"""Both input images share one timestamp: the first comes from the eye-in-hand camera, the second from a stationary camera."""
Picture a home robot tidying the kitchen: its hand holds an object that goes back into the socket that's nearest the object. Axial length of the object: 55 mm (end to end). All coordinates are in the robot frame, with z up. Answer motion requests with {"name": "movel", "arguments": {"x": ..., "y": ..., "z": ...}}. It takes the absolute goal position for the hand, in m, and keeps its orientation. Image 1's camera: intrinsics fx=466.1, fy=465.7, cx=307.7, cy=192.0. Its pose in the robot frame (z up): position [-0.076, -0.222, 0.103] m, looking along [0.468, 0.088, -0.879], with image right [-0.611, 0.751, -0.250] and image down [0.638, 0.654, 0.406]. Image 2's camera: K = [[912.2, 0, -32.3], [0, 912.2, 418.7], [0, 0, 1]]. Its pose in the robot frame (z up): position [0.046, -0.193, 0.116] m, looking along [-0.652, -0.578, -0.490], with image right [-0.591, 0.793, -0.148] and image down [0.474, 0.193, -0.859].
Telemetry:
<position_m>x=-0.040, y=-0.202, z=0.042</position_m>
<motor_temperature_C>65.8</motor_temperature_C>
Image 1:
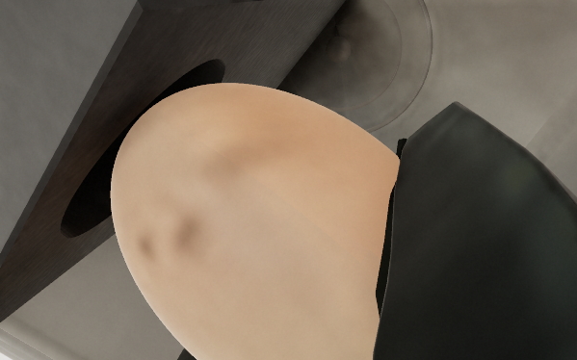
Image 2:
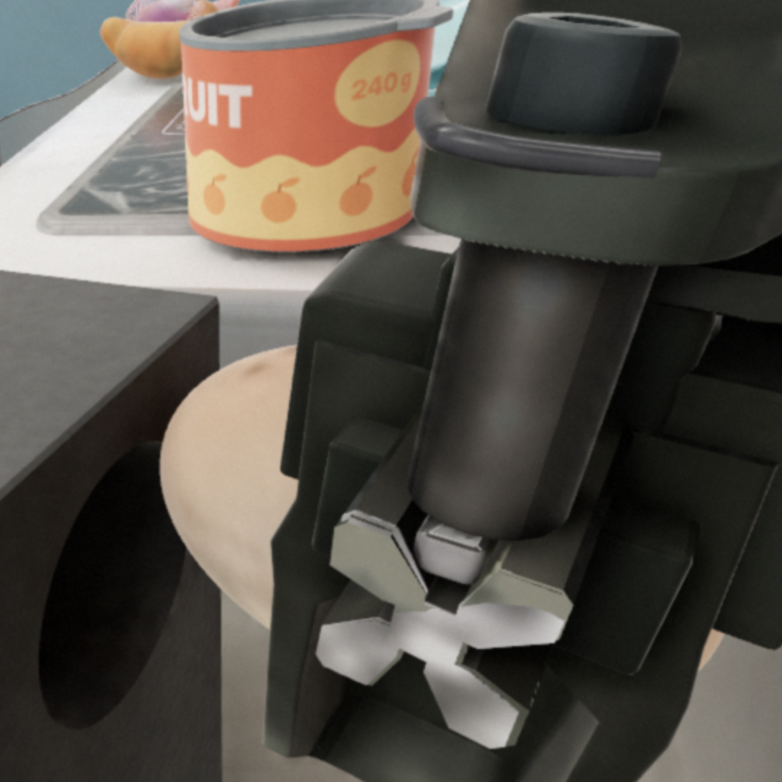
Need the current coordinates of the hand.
x=-0.040, y=-0.202, z=0.042
